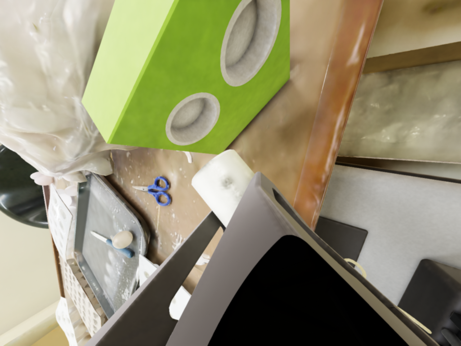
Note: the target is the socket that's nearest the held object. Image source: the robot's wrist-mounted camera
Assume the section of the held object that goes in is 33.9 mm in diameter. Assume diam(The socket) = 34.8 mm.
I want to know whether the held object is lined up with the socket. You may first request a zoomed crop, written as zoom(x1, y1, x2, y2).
zoom(120, 60, 300, 240)
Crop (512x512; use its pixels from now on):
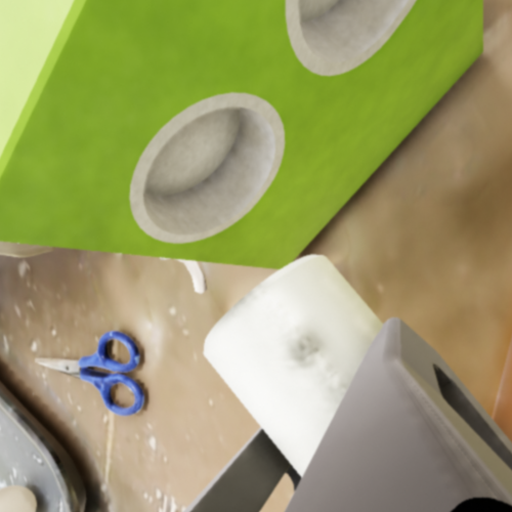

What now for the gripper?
Tilt the held object's back end 8° closer to the camera, pivoting on its leading end. Shift the held object 0.0095 m right and 0.0025 m closer to the camera. Then push it straight in.

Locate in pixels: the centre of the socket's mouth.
[215, 178]

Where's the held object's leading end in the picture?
[263, 301]

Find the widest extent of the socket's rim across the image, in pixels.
153

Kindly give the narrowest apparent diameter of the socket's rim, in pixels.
101

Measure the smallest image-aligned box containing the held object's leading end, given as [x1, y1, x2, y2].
[199, 250, 321, 350]

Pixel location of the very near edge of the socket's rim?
[180, 128]

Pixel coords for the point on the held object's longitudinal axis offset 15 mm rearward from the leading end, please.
[306, 354]

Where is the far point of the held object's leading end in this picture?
[273, 309]

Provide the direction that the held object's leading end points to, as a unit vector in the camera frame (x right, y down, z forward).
[-0.64, -0.77, 0.07]

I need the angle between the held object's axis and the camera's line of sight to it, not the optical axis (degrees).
79

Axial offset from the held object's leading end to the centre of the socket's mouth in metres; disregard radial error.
0.0298 m

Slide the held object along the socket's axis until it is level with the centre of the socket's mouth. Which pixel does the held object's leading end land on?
[188, 209]

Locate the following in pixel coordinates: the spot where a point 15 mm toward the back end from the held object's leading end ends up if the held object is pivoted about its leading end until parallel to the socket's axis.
[305, 353]

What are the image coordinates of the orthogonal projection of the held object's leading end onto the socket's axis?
[294, 271]
